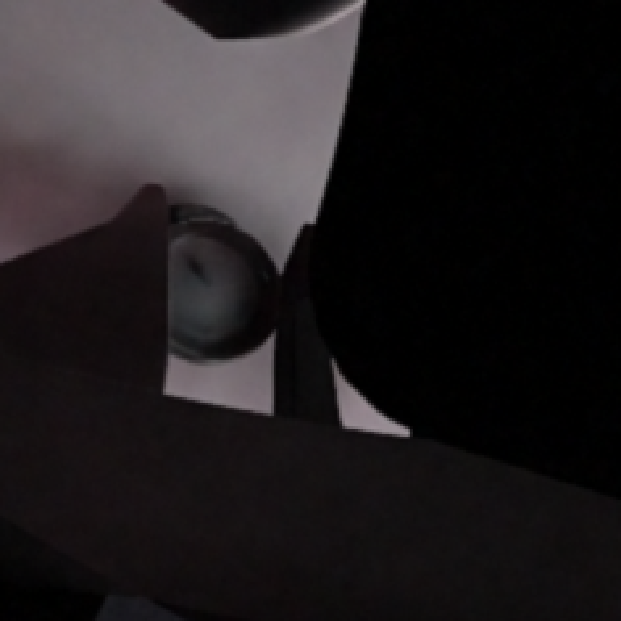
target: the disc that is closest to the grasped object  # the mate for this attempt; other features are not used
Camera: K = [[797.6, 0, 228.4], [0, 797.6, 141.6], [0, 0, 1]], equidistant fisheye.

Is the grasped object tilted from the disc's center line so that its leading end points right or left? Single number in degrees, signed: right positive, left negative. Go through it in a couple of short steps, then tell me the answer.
Leading end at (207, 293)
10 mm back along its center line: (221, 274)
If it were straight, that would be at (222, 303)
The difference has a component of 0.9 px right
At about 5.8 px/mm, that's 0.9 / 5.8 = 0.2 mm
Its back end leans asin(0.2 / 10) = 1° that way, so its leading end points left
So: -1

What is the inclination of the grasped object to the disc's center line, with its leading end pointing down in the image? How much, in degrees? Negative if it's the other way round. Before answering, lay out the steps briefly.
Leading end at (207, 293)
10 mm back along its center line: (221, 274)
If it were straight, that would be at (222, 303)
The difference has a component of 27.6 px up in the image
At about 5.9 px/mm, that's 27.6 / 5.9 = 4.7 mm
Its back end leans asin(4.7 / 10) = 28° that way, so its leading end points down in the image
So: 28

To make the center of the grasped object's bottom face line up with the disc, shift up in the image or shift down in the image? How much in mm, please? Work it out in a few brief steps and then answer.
Leading end at (207, 293), disc at (188, 279)
Gap along the axis ≈ 15.6 mm
Pushed straight on, it lands at (187, 279)
Its miss has a component of 0.2 px down in the image
Scale that way ≈ 5.0 px/mm
Offset = 0.2 / 5.0 = 0.0 mm
So: 0.0 mm
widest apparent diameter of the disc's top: 149 px
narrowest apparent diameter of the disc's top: 143 px
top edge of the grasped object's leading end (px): (198, 224)
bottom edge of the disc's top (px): (189, 352)
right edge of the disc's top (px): (260, 276)
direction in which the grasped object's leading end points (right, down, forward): [-0.26, 0.48, 0.84]
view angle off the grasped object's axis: 23°
